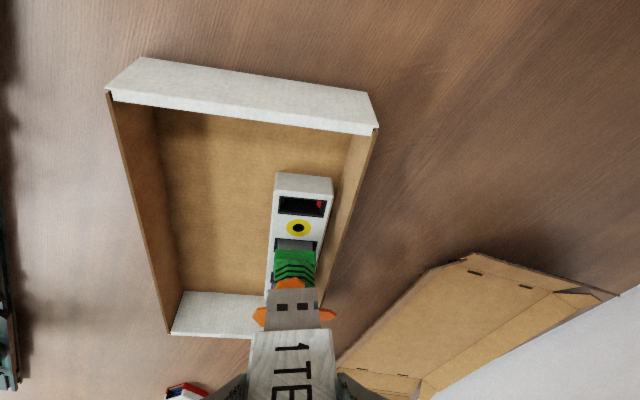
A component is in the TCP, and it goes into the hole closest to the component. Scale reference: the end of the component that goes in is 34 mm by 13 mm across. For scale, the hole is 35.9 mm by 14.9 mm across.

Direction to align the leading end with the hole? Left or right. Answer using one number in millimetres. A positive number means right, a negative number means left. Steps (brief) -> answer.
Leading end at x=292, y=293, hole at x=302, y=207
Gap along the axis ≈ 91.3 mm
Pushed straight in, it lands at x=295, y=206
Its miss has a component of 6.4 px left
Scale that way ≈ 1.1 px/mm
Offset = 6.4 / 1.1 = 5.8 mm
Final answer: 5.8
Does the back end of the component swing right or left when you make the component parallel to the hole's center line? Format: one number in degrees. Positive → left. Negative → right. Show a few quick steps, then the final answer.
Leading end at x=292, y=293
50 mm back along its center line: x=292, y=358
If it were straight, that would be at x=290, y=368
The difference has a component of 2.4 px right
At about 1.74 px/mm, that's 2.4 / 1.74 = 1.4 mm
Its back end leans asin(1.4 / 50) = 2° that way, so its leading end points left
Final answer: 2
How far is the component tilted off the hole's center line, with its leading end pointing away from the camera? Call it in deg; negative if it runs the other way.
12
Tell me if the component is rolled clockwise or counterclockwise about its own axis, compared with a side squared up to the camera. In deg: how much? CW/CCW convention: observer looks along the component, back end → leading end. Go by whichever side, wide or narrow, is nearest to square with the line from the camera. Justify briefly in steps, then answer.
Across its leading end, its midline runs from x=268, y=294 to x=316, y=292
Square to the camera, that would run from x=268, y=294 to x=316, y=293
So it's rolled about 2° counterclockwise
Final answer: counterclockwise, 2°
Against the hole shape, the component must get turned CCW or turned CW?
CW
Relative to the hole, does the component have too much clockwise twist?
No.
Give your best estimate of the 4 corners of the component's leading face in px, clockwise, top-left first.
x=268, y=288, x=316, y=286, x=316, y=299, x=269, y=301
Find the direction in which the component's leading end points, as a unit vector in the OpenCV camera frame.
[-0.07, -0.48, 0.87]
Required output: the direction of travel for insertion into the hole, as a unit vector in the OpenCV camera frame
[-0.03, -0.66, 0.75]
